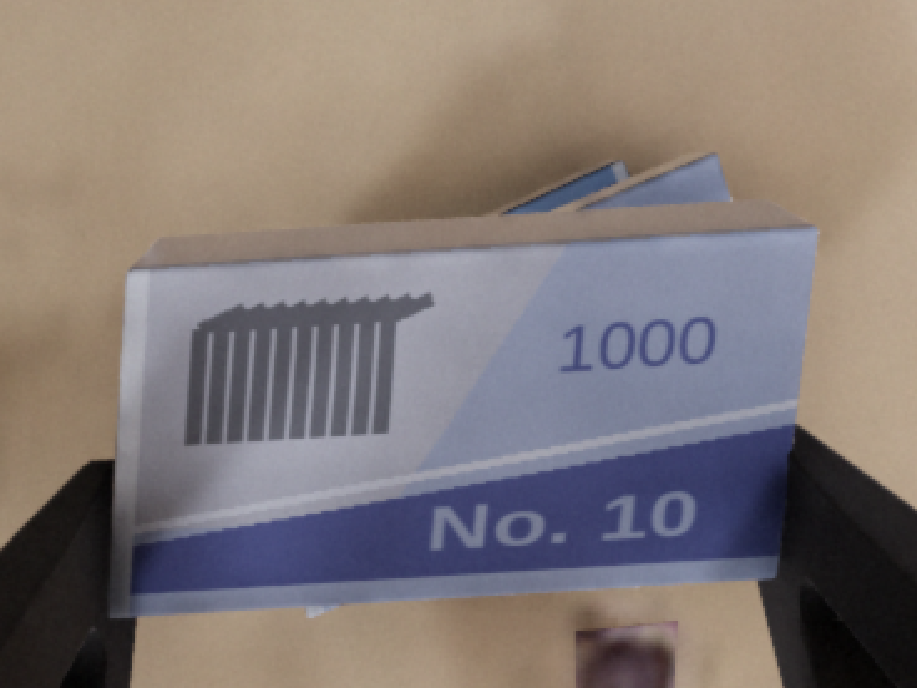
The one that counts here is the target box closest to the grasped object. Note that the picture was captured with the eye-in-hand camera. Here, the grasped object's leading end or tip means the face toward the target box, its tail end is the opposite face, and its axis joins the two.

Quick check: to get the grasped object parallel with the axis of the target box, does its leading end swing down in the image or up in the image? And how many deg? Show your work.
Leading end at (447, 376)
10 mm back along its center line: (452, 415)
If it were straight, that would be at (449, 398)
The difference has a component of 17.6 px down in the image
At about 11.16 px/mm, that's 17.6 / 11.16 = 1.6 mm
Its tail end leans asin(1.6 / 10) = 9° that way, so its leading end points up in the image
So: down, 9°

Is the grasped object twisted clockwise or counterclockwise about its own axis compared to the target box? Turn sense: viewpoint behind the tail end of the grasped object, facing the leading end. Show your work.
Across its leading end, its midline runs from (128, 395) to (764, 357)
Matched to the target box, that would run from (156, 493) to (745, 256)
So it's rolled about 19° clockwise
So: clockwise

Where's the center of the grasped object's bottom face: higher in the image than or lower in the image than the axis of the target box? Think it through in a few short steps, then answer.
Leading end at (447, 376), target box at (512, 386)
Gap along the axis ≈ 19.3 mm
Pushed straight on, it lands at (443, 344)
Its miss has a component of 41.5 px up in the image
Scale that way ≈ 8.61 px/mm
Offset = 41.5 / 8.61 = 4.8 mm
So: higher

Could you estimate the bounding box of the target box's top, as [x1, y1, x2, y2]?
[240, 152, 788, 612]

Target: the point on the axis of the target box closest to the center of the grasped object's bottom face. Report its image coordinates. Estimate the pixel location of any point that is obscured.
(527, 425)
